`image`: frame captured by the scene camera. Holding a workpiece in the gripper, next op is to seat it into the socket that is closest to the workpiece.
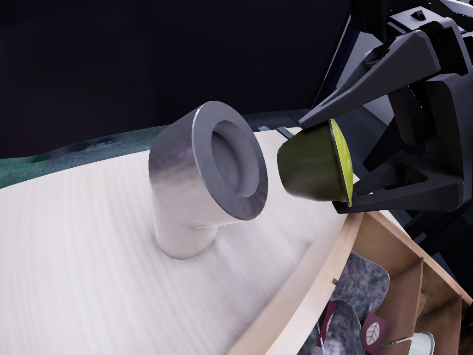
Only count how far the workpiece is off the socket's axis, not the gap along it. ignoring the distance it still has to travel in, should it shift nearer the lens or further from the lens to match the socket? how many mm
nearer the lens, 17 mm

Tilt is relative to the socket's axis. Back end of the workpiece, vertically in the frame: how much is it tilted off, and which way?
3.8°, down

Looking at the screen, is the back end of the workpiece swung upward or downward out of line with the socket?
downward

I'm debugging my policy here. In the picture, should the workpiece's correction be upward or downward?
Upward

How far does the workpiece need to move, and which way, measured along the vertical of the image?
16 mm toward the top

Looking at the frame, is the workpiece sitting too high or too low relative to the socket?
Too low
